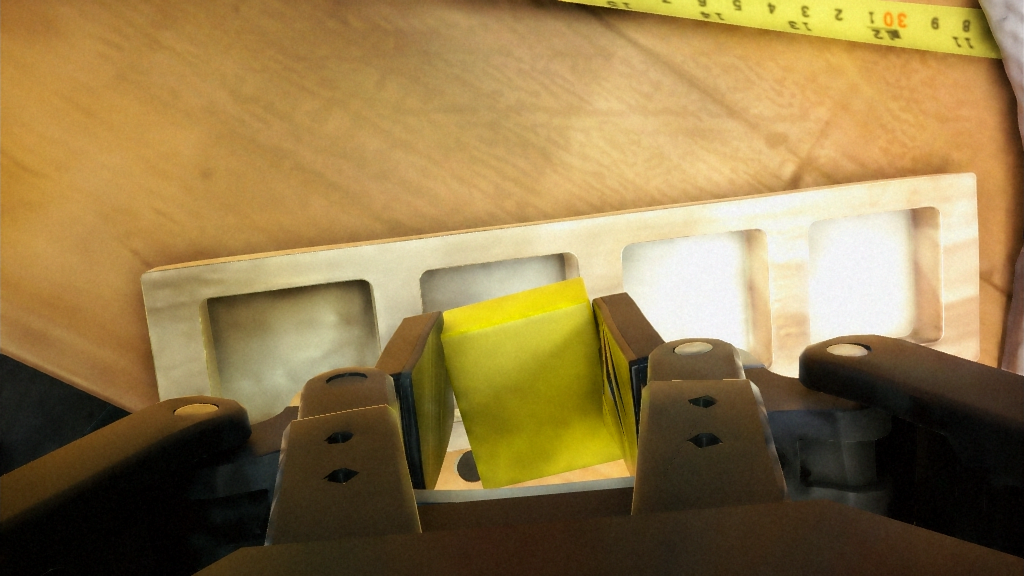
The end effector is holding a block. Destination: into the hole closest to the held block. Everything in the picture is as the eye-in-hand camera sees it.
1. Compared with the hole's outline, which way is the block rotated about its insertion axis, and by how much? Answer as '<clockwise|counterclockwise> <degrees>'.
counterclockwise 10
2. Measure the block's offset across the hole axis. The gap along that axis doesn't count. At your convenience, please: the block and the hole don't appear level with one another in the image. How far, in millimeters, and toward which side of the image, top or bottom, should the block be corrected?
Toward the bottom, 2.0 mm
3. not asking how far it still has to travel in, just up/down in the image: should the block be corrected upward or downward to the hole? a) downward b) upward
a
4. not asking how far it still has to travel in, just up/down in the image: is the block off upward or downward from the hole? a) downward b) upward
b
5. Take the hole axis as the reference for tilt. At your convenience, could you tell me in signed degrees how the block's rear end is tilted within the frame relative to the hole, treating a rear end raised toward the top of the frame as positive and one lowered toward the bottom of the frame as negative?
-8°
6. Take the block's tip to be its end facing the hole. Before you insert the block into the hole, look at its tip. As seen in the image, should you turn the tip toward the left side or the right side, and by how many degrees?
The left side, 11 degrees
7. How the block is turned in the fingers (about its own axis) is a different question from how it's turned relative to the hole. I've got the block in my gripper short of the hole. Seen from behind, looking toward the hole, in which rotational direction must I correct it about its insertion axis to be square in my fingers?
Clockwise
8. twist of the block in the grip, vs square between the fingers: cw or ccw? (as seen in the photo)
ccw
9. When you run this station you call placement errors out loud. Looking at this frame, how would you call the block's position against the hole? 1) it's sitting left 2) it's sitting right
1
